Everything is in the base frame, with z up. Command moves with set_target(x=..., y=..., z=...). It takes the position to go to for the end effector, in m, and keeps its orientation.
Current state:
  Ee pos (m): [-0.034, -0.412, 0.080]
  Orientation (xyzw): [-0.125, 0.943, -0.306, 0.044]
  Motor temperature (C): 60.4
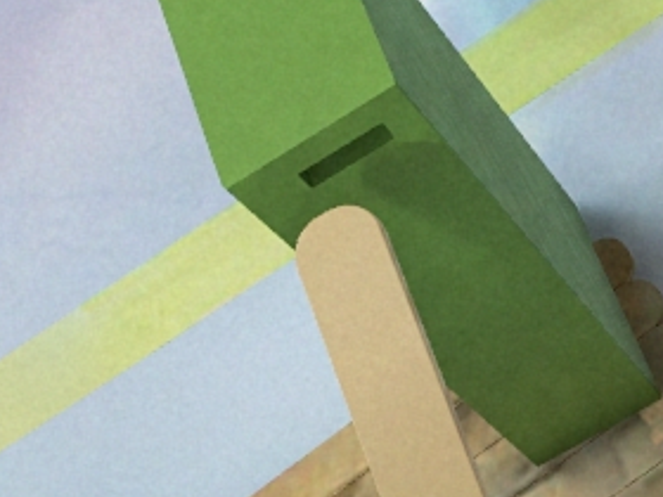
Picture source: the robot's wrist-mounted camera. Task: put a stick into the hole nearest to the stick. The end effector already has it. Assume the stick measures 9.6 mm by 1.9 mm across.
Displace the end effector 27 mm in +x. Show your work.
Now at [-0.034, -0.412, 0.080]
Move by [0.027, 0.000, 0.000]
x: -0.034 + 0.027 = -0.007
y: -0.412 + 0.000 = -0.412
z: 0.080 + 0.000 = 0.080
Final answer: set_target(x=-0.007, y=-0.412, z=0.080)
